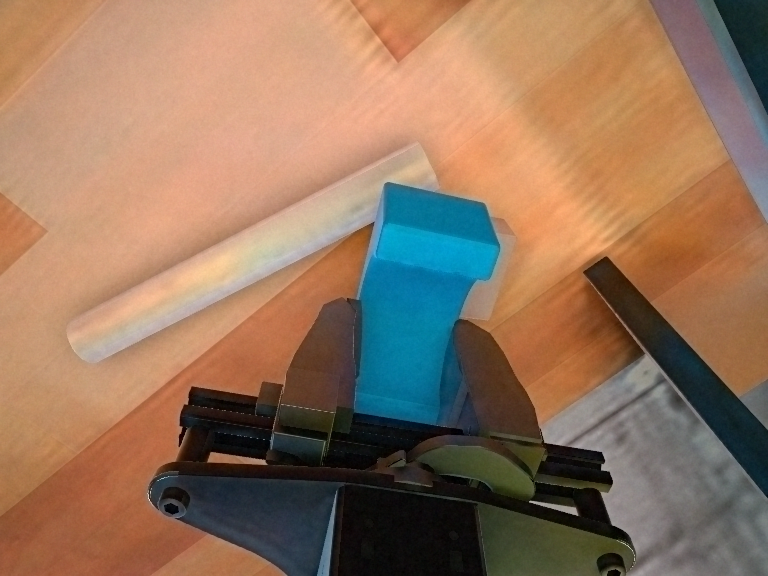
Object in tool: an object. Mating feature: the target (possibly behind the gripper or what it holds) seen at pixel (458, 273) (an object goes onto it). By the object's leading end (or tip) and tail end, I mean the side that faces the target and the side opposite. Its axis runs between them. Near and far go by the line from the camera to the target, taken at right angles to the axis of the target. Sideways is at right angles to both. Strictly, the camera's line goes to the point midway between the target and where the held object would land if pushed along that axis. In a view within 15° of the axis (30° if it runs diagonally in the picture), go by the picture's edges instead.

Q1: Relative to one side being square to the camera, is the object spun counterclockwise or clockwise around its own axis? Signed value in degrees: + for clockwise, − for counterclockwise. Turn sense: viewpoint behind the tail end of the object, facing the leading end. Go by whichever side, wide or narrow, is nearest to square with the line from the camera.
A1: 17
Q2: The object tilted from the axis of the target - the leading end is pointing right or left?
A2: right
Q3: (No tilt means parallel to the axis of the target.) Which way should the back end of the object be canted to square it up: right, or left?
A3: It should be canted right.
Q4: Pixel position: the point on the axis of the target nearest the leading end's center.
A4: (461, 278)
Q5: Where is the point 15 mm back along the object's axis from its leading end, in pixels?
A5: (411, 310)
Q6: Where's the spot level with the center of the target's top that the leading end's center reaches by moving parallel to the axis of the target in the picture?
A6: (408, 280)
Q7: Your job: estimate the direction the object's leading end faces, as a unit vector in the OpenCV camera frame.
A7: [0.01, -0.48, 0.88]
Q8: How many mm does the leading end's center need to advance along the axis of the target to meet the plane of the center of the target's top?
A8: 3 mm
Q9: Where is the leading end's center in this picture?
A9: (409, 285)
